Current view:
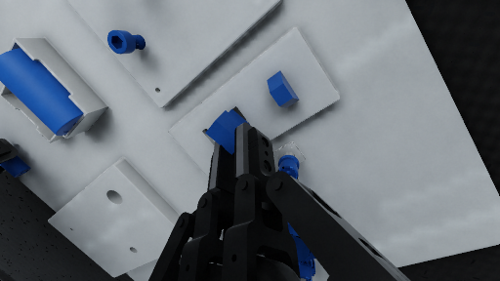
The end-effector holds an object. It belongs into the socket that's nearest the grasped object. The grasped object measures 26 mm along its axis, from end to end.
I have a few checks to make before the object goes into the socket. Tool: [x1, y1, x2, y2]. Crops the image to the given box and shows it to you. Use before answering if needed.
[190, 80, 290, 180]
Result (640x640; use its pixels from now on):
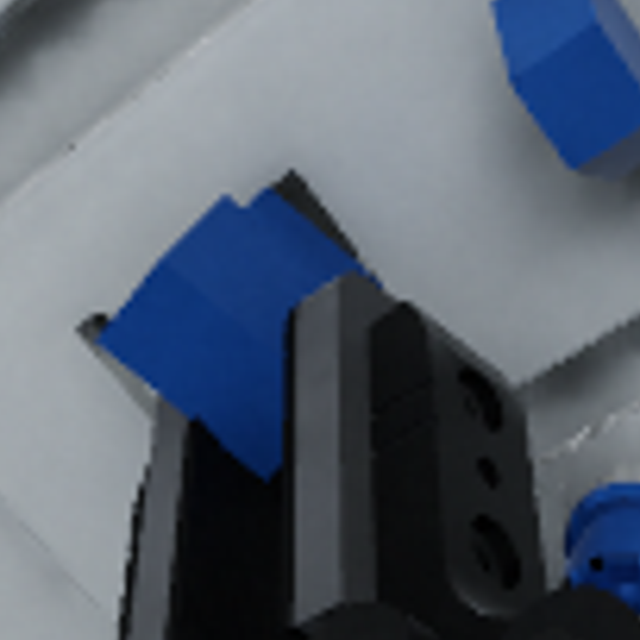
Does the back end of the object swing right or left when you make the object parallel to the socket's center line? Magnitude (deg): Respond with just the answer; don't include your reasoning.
right, 4°
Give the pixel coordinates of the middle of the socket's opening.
(311, 260)
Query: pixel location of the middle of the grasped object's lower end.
(304, 259)
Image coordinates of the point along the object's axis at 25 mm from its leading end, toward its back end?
(217, 369)
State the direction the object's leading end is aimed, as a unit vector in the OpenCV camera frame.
[0.28, -0.49, 0.83]
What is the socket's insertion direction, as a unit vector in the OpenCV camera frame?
[0.21, -0.41, 0.89]
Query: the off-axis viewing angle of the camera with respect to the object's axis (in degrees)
31°
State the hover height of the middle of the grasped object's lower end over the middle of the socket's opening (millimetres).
0.9 mm
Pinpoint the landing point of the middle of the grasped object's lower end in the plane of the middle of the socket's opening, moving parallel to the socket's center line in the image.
(306, 257)
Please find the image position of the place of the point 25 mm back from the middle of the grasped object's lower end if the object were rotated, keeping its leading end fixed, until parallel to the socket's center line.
(234, 349)
